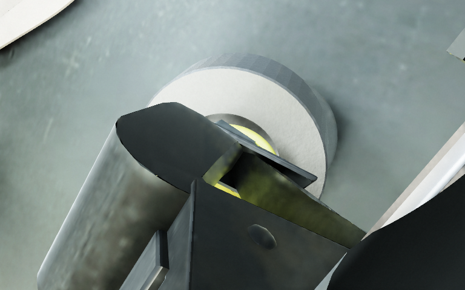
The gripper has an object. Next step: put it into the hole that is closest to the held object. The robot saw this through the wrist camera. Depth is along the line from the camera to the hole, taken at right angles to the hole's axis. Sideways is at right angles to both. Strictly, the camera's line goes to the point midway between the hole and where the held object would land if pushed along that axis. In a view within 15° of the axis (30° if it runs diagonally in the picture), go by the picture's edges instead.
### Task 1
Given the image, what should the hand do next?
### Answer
Swing the object's tail end 3 deg to the right and 5 deg away from the viewer, pivoting on its leading end. Move the object 2.4 mm to the left and 1.6 mm away from the viewer. Then slide it straight in.
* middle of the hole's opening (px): (226, 164)
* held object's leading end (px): (229, 175)
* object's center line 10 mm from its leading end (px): (222, 187)
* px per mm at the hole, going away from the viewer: 2.6
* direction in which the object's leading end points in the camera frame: [0.21, -0.28, 0.94]
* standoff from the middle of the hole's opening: 9.2 mm
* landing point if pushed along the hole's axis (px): (235, 163)
